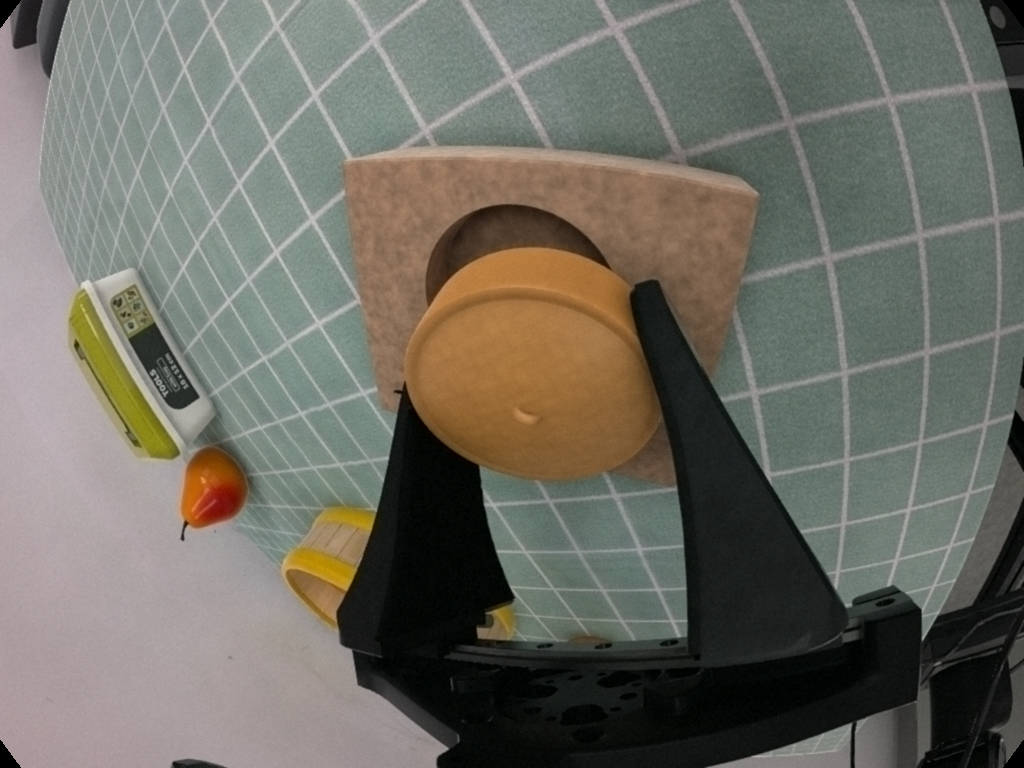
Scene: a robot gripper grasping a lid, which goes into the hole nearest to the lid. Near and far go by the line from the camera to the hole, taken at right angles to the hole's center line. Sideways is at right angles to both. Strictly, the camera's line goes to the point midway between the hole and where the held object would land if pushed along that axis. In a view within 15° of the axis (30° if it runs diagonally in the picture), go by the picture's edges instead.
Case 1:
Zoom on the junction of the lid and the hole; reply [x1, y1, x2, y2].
[350, 60, 860, 570]
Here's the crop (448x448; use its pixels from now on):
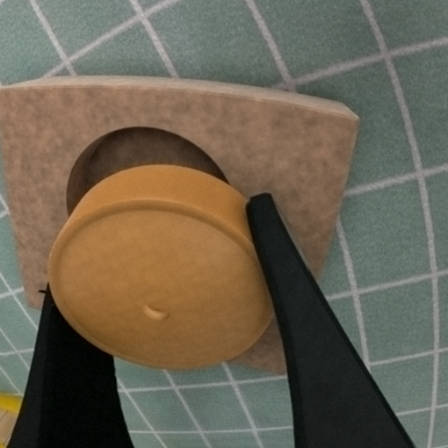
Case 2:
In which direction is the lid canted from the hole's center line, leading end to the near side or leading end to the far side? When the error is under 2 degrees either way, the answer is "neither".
neither
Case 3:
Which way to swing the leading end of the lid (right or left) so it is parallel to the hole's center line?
Right
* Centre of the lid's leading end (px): (167, 260)
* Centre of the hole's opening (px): (146, 217)
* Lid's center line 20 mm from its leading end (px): (156, 308)
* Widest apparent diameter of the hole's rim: 183 px
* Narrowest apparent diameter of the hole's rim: 155 px
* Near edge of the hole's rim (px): (196, 145)
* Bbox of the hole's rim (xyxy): [66, 126, 238, 294]
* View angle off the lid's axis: 39.2 degrees
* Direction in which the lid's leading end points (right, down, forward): [0.19, -0.67, 0.72]
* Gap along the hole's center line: 18 mm
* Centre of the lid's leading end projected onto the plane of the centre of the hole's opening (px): (183, 233)
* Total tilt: 11.9 degrees
